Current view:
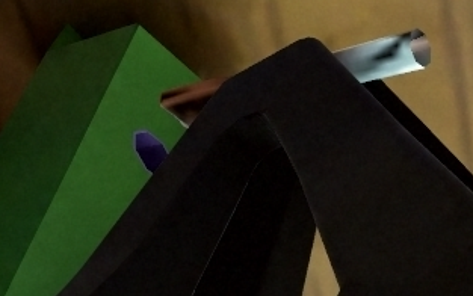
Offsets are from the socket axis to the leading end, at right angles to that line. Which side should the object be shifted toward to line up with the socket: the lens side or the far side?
the far side

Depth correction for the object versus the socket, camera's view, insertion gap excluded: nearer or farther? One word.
farther

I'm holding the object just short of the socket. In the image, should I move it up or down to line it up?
down
